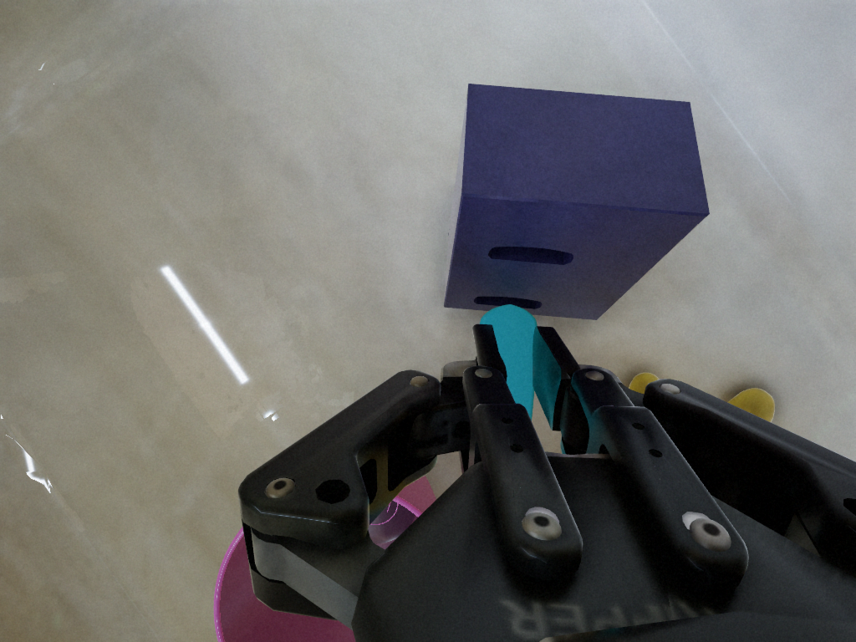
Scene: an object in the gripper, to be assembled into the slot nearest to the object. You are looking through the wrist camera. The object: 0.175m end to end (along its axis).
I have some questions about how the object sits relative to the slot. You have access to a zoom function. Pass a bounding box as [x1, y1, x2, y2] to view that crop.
[450, 240, 590, 380]
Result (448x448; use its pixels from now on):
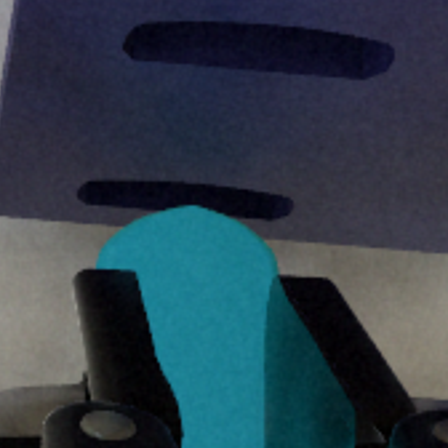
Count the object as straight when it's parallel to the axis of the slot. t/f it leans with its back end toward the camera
false
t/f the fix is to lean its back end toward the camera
true
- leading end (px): (188, 208)
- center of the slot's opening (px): (186, 198)
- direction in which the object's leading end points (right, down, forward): [0.04, -0.99, 0.15]
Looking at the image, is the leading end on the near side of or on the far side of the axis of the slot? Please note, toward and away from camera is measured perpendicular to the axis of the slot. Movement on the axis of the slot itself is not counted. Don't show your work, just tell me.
near side
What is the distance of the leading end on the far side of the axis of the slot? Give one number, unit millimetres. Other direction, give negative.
-3.8
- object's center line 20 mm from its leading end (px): (187, 373)
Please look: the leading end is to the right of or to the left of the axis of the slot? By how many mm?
right, 0.3 mm
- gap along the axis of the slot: 3.1 mm
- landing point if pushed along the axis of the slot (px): (188, 185)
